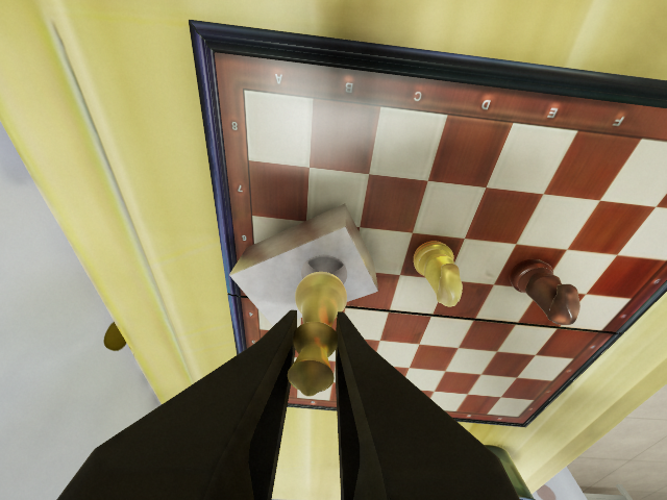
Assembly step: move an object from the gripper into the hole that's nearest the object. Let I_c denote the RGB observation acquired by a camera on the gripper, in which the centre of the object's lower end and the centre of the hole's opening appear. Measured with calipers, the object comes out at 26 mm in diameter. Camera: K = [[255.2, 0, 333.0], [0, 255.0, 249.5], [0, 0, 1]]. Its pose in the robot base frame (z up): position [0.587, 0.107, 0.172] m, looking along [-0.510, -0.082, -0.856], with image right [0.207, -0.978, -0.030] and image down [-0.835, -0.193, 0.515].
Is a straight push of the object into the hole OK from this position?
No. Tilt the object's tail end 6° away from the camera, pivoting on its leading end. Move the object 2 mm away from the camera. Then slide it straight in.

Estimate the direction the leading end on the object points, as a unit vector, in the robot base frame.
[-0.10, -0.02, -0.99]

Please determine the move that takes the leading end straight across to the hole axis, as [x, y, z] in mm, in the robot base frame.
[-1.7, -0.6, 0.0]

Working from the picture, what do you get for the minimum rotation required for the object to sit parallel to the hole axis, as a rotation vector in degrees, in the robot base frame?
[1, -6, 0]

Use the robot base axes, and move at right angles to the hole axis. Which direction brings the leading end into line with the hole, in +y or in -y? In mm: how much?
-y, 1 mm

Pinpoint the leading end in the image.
(321, 291)

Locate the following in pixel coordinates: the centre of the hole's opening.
(324, 274)

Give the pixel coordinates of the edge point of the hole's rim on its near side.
(326, 255)

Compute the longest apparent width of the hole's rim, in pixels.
46 px

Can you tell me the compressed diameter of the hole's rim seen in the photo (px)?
37 px

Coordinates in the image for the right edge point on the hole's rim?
(347, 276)

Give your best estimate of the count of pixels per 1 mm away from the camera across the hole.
1.4

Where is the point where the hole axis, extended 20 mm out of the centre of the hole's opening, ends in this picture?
(321, 297)

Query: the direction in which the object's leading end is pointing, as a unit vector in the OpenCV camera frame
[0.03, -0.42, 0.91]

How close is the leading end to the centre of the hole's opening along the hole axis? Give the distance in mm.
17 mm

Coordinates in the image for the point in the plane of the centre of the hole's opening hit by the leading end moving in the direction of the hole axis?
(323, 272)

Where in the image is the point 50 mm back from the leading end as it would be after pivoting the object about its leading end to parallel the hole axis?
(311, 385)
